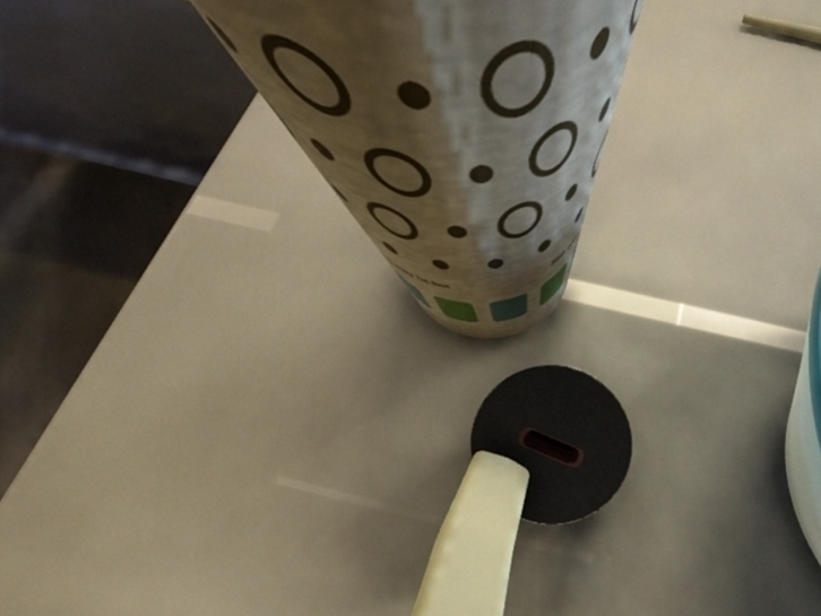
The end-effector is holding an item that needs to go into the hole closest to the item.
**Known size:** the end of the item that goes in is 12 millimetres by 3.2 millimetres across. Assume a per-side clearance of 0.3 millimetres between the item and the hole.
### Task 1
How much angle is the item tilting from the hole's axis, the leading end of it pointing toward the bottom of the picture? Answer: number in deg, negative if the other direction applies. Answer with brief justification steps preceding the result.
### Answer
Leading end at (503, 462)
30 mm back along its center line: (471, 541)
If it were straight, that would be at (469, 509)
The difference has a component of 33.1 px toward the bottom of the picture
At about 6.65 px/mm, that's 33.1 / 6.65 = 5.0 mm
Its back end leans asin(5.0 / 30) = 10° that way, so its leading end points toward the top of the picture
Final answer: -10
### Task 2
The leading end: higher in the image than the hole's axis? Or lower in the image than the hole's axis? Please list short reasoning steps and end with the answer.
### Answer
Leading end at (503, 462), hole at (551, 447)
Gap along the axis ≈ 5.1 mm
Pushed straight in, it lands at (507, 456)
Its miss has a component of 9.4 px toward the bottom of the picture
Scale that way ≈ 4.43 px/mm
Offset = 9.4 / 4.43 = 2.1 mm
Final answer: lower
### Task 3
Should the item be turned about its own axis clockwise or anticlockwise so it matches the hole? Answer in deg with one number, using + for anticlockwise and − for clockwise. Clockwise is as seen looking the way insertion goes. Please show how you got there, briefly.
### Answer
Across its leading end, its midline runs from (481, 452) to (525, 471)
Matched to the hole, that would run from (480, 453) to (525, 470)
So it's rolled about 2° clockwise
Final answer: 2
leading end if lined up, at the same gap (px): (549, 452)
